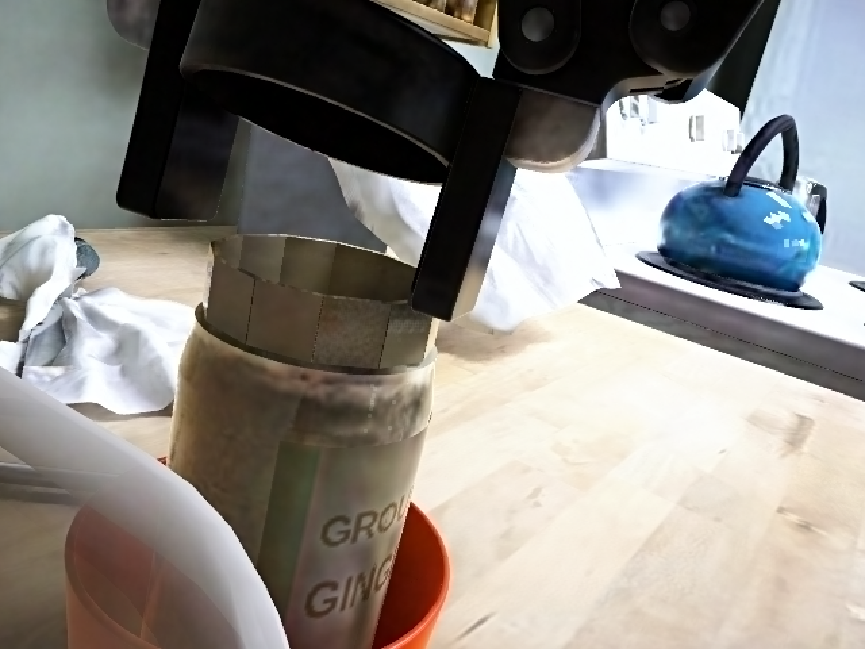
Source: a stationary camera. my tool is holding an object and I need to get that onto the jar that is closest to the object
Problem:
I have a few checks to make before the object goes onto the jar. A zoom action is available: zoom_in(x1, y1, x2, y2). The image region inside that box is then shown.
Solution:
zoom_in(40, 0, 560, 520)
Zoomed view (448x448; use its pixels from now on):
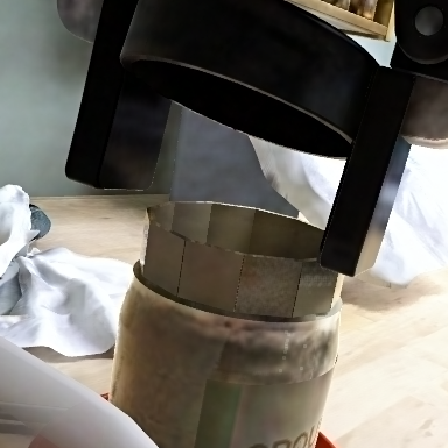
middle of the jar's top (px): [250, 227]

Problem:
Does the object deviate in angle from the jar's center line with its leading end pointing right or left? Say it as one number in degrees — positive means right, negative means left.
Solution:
-9

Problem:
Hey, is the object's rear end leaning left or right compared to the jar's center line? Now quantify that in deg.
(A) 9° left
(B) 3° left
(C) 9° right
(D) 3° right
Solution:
C
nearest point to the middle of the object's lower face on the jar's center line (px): [270, 120]
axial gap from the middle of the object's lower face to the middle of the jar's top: 22 mm
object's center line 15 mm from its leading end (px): [269, 42]
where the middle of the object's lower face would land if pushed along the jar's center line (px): [226, 227]

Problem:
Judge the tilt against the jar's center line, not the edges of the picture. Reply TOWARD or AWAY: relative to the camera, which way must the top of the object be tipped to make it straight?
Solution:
TOWARD

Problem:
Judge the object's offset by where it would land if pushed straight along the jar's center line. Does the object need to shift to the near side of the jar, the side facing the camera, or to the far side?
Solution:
far

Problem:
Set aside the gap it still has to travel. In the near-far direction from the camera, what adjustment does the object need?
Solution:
Move it farther from the camera.
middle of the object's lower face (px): [244, 116]
